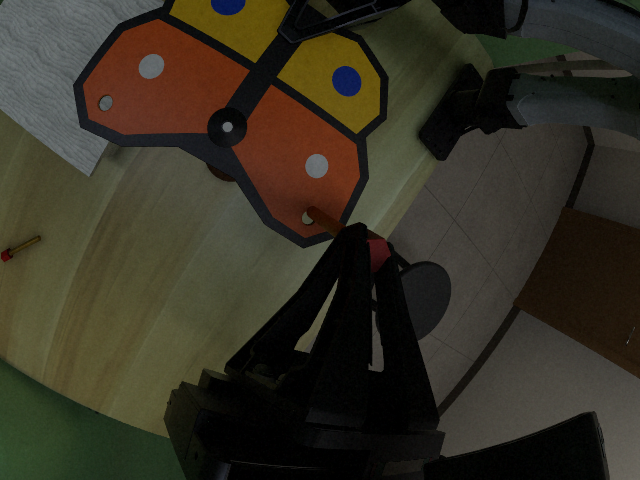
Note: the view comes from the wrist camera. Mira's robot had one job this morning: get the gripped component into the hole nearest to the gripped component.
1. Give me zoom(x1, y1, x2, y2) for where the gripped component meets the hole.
zoom(280, 160, 380, 260)
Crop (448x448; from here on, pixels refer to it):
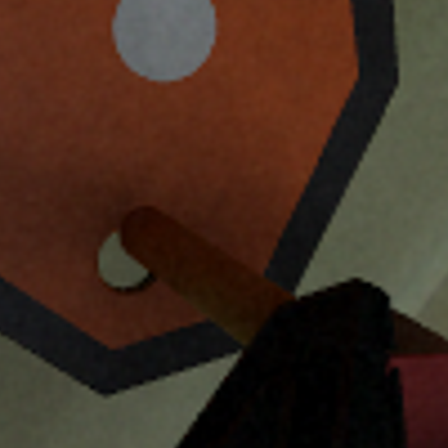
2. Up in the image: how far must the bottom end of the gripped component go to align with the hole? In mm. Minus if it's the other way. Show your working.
Leading end at (141, 230), hole at (129, 260)
Gap along the axis ≈ 3.7 mm
Pushed straight in, it lands at (133, 225)
Its miss has a component of 33.9 px up in the image
Scale that way ≈ 6.57 px/mm
Offset = 33.9 / 6.57 = 5.2 mm
Answer: -5.2
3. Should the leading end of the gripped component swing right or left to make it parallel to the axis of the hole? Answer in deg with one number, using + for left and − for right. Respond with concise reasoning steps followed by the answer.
Leading end at (141, 230)
50 mm back along its center line: (281, 330)
If it were straight, that would be at (288, 316)
The difference has a component of 6.5 px left
At about 8.08 px/mm, that's 6.5 / 8.08 = 0.8 mm
Its tail end leans asin(0.8 / 50) = 1° that way, so its leading end points right
Answer: 1
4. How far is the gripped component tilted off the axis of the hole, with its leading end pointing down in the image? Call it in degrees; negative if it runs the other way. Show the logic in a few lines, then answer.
Leading end at (141, 230)
50 mm back along its center line: (281, 330)
If it were straight, that would be at (288, 316)
The difference has a component of 13.1 px down in the image
At about 8.55 px/mm, that's 13.1 / 8.55 = 1.5 mm
Its tail end leans asin(1.5 / 50) = 2° that way, so its leading end points up in the image
Answer: -2
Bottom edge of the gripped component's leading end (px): (141, 257)
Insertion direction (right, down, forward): [-0.36, -0.28, 0.89]
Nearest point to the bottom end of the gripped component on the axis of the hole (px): (137, 265)
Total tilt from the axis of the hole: 2 degrees
